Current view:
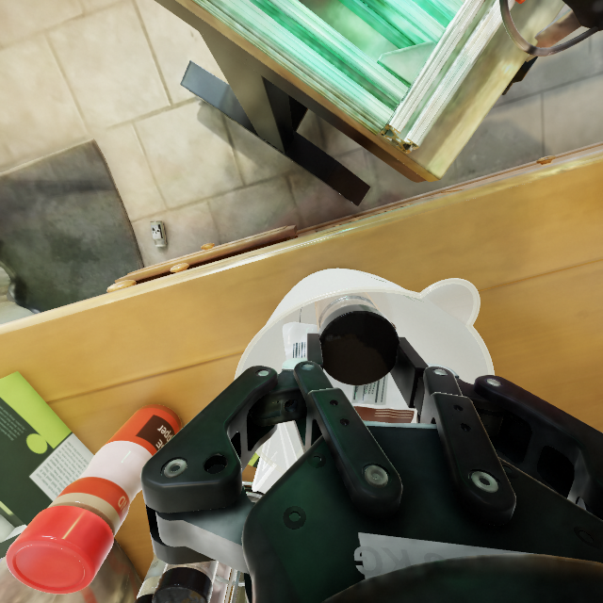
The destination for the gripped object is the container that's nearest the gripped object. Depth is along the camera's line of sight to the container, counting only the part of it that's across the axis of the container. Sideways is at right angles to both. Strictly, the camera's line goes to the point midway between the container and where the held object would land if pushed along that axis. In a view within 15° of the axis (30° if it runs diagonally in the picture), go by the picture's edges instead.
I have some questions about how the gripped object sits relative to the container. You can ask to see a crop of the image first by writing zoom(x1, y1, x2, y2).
zoom(290, 270, 420, 400)
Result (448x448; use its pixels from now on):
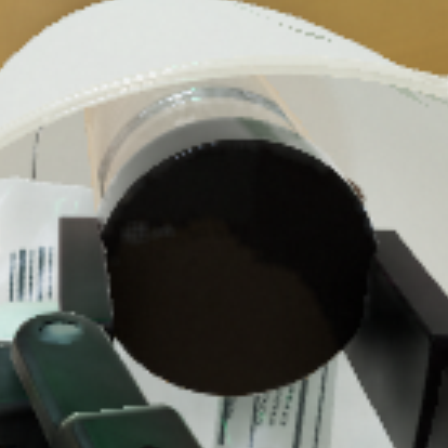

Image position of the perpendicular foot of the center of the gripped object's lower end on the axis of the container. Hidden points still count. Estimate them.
(226, 239)

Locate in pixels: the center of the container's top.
(210, 200)

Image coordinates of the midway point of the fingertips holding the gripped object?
(222, 268)

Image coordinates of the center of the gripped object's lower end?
(224, 242)

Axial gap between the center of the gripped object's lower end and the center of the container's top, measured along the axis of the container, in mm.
17 mm

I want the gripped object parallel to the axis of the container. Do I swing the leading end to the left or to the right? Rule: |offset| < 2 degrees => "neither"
neither

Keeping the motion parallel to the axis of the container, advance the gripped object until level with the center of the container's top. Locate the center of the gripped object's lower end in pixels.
(209, 203)

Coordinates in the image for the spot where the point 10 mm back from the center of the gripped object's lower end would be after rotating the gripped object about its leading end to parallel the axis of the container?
(235, 269)

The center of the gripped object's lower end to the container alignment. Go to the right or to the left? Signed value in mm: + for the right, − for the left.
1

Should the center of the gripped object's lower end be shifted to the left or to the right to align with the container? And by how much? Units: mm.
1 mm right

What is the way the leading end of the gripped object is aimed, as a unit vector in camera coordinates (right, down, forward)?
[0.02, -0.28, 0.96]
